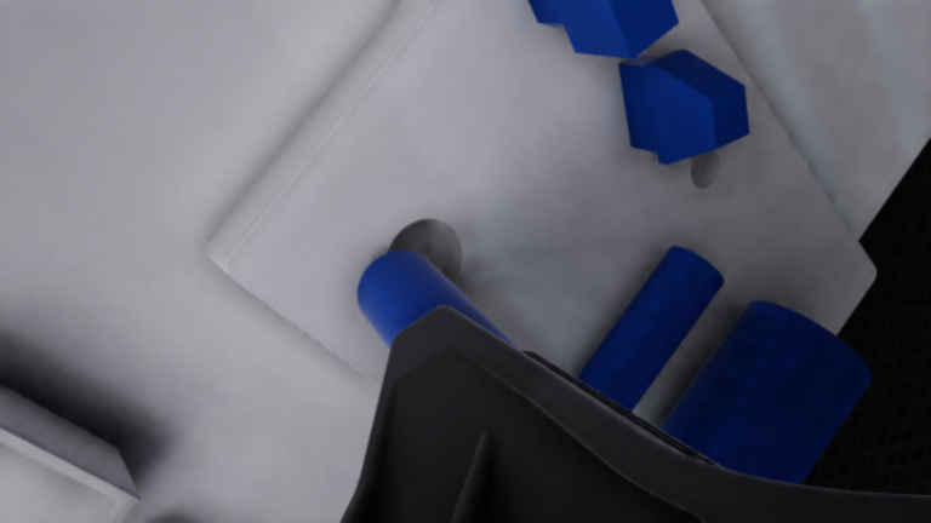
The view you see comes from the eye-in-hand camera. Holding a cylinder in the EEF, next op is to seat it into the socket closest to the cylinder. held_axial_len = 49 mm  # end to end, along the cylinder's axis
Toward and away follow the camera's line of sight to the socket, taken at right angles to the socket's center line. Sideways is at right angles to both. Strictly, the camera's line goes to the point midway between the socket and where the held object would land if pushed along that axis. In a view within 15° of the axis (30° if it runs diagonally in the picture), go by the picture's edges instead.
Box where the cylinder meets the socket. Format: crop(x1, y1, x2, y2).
crop(210, 140, 460, 390)
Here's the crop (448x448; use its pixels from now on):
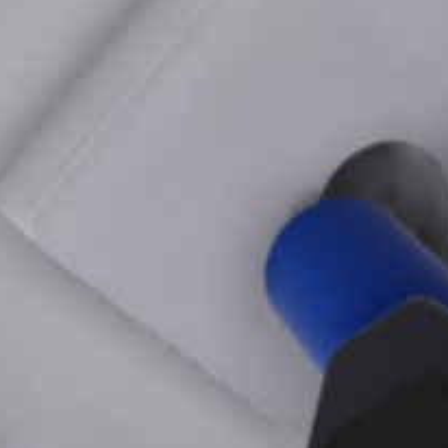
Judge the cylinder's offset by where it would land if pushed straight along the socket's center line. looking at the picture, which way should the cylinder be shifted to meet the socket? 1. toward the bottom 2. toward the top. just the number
2
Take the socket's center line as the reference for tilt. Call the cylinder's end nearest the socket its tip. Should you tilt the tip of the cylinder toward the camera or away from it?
toward
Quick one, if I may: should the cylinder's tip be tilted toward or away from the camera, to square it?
Toward
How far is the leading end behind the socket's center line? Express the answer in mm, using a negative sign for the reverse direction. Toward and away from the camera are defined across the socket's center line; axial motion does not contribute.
-4.7
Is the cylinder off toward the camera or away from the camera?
toward the camera
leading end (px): (336, 266)
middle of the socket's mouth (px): (386, 218)
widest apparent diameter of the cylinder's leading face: 153 px
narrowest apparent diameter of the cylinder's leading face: 131 px
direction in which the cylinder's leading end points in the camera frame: [-0.39, -0.35, 0.85]
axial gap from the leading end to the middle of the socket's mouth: 3.7 mm
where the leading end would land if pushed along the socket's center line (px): (320, 257)
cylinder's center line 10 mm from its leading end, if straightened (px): (381, 294)
